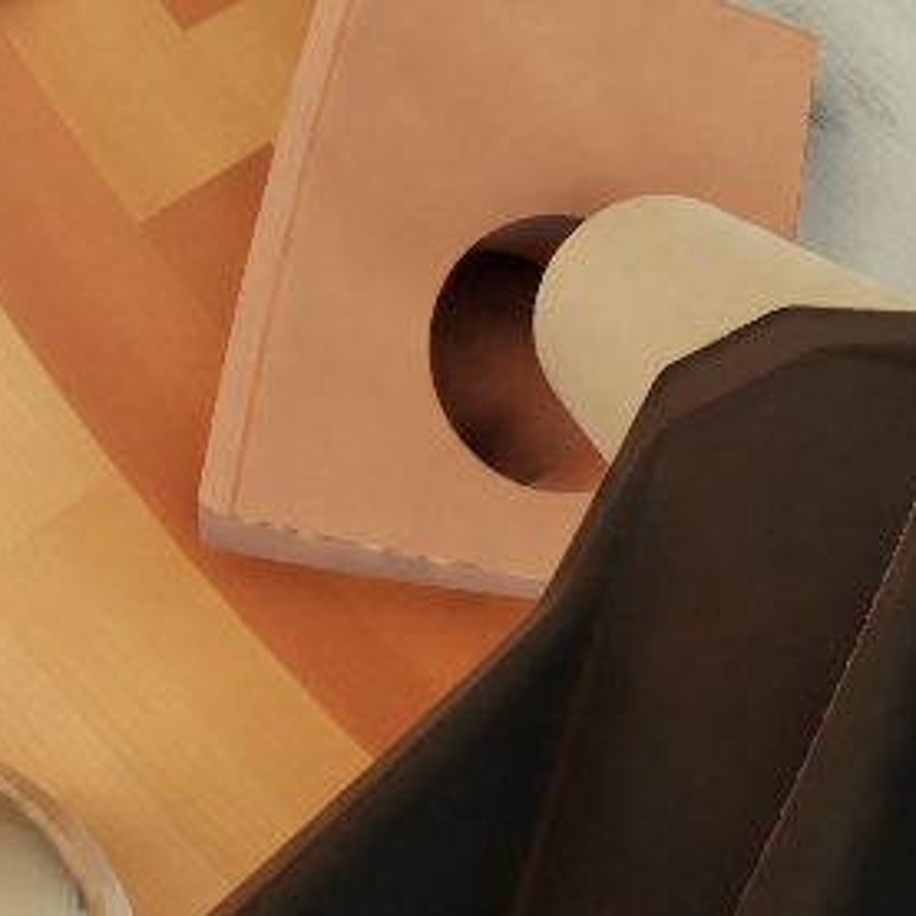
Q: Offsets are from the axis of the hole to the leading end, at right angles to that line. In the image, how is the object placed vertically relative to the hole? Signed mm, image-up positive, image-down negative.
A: +1 mm
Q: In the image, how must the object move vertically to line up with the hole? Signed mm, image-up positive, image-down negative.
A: -1 mm
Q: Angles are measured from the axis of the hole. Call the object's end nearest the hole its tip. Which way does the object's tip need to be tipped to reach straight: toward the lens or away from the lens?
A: Toward the lens, by 12°.
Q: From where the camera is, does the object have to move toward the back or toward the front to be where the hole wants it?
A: front
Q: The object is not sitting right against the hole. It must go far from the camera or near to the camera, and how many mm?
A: Near to the camera, by 8 mm.
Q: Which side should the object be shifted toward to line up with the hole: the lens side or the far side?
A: the lens side
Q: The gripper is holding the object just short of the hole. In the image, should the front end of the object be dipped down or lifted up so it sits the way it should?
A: down
